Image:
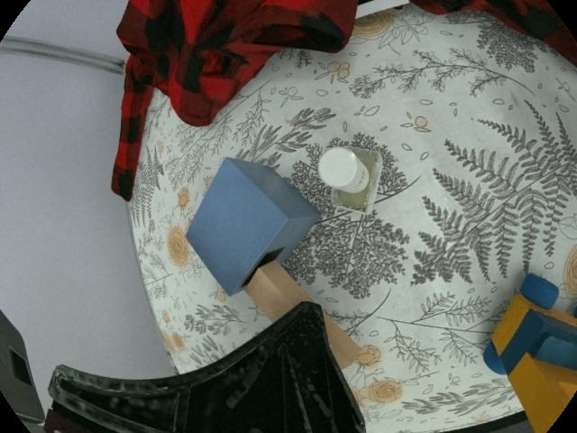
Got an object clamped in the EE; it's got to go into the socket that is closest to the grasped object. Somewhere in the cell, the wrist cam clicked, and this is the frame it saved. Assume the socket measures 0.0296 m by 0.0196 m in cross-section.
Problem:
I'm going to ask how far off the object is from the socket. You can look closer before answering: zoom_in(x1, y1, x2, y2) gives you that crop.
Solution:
zoom_in(190, 190, 400, 400)
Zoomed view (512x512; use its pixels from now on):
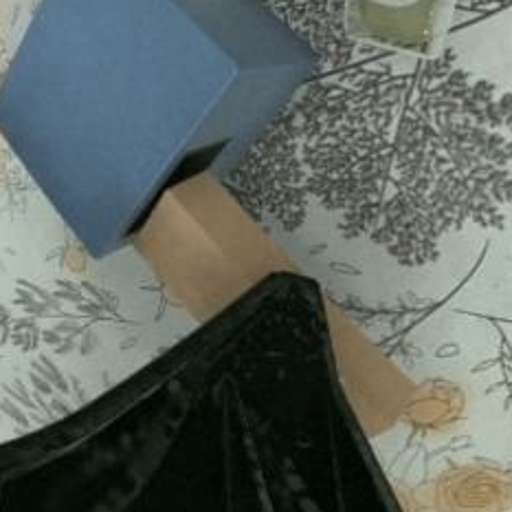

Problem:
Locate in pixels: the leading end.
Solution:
(168, 208)

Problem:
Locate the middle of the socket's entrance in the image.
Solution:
(176, 188)

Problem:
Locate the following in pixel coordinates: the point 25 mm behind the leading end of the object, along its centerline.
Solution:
(233, 281)

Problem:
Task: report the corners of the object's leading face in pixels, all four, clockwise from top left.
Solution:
(166, 188), (207, 168), (169, 224), (131, 245)

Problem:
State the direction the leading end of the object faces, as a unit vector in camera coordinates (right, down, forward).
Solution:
[-0.67, -0.66, 0.35]

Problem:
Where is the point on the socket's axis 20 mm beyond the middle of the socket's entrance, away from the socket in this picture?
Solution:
(229, 247)

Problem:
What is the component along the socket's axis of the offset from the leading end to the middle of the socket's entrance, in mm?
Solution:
2.0

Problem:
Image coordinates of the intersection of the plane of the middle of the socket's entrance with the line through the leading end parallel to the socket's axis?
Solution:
(163, 202)

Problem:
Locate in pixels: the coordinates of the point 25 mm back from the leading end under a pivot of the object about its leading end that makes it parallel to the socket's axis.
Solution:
(234, 281)

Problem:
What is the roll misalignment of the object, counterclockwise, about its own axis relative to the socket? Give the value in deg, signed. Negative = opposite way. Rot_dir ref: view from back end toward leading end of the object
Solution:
11

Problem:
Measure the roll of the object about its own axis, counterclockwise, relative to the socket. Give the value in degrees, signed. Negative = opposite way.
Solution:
11

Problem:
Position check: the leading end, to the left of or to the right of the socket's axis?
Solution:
Left

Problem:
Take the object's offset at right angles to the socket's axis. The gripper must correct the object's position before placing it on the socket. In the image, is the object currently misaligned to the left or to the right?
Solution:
To the left

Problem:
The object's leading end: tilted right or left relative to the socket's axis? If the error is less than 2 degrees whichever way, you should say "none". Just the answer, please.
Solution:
none
